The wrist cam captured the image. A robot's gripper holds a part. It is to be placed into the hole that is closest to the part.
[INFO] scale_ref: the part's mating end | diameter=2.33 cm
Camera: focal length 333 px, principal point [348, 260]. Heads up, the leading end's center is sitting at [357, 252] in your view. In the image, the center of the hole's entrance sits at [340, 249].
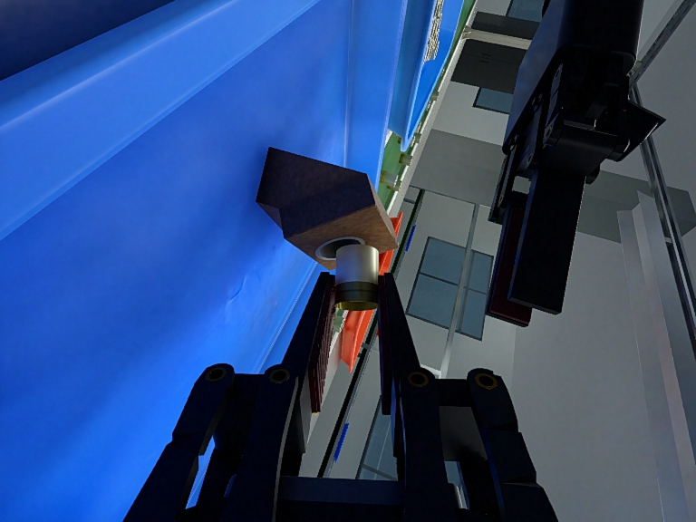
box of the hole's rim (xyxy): [319, 239, 360, 258]
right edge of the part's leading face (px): [378, 251]
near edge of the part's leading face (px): [355, 243]
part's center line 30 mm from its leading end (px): [357, 306]
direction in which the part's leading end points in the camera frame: [0.01, -0.94, 0.35]
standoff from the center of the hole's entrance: 0.0065 m
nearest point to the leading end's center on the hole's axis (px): [342, 259]
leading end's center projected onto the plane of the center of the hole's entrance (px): [354, 241]
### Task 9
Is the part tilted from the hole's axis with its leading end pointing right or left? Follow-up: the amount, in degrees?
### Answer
right, 13 deg
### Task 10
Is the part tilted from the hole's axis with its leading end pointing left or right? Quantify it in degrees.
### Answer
right, 13 deg
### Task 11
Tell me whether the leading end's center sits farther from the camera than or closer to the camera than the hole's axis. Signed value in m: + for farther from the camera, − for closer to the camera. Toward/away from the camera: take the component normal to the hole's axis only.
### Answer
-0.0050
